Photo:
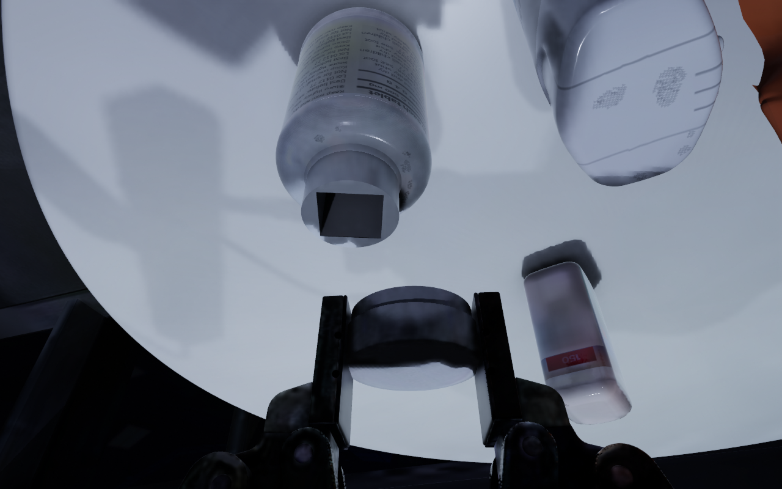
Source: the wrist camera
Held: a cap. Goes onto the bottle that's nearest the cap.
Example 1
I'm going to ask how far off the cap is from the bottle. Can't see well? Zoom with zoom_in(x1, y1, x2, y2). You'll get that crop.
zoom_in(250, 100, 600, 450)
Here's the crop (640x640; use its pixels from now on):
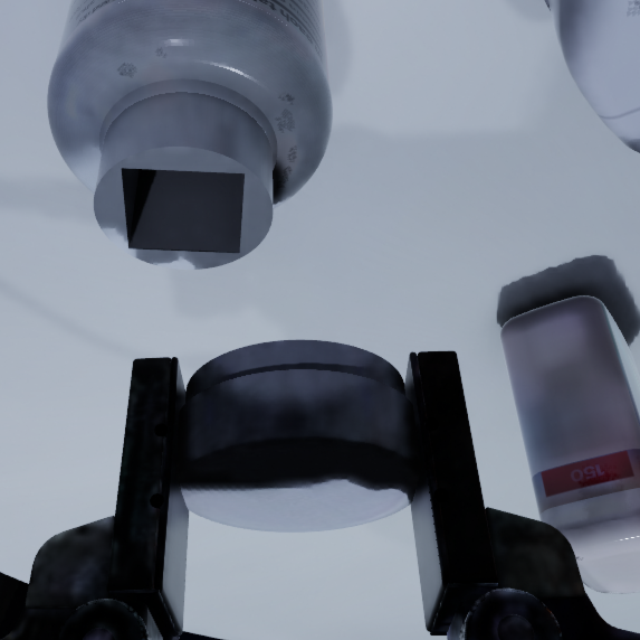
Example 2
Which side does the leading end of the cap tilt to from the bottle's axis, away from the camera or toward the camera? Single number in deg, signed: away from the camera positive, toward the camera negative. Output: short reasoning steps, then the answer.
If it were straight, the cap would be seen about 59° from end-on
It's seen about 63° from end-on
Its rear end leans 63 - 59 = 4° away from the camera, so its leading end points toward the camera
Answer: -4
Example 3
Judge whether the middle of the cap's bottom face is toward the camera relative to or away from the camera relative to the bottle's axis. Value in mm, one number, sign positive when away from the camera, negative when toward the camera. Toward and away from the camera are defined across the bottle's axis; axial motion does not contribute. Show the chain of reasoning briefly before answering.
Leading end at (294, 396), bottle at (183, 213)
Gap along the axis ≈ 30.5 mm
Pushed straight on, it lands at (290, 256)
Its miss has a component of 40.9 px away from the camera
Scale that way ≈ 3.59 px/mm
Offset = 40.9 / 3.59 = 11.4 mm
Answer: +11.4
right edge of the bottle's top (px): (273, 215)
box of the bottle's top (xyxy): [94, 146, 273, 269]
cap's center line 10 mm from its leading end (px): (296, 452)
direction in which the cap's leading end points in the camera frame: [-0.01, -0.81, 0.59]
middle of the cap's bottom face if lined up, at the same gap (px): (172, 355)
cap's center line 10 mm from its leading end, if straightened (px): (296, 450)
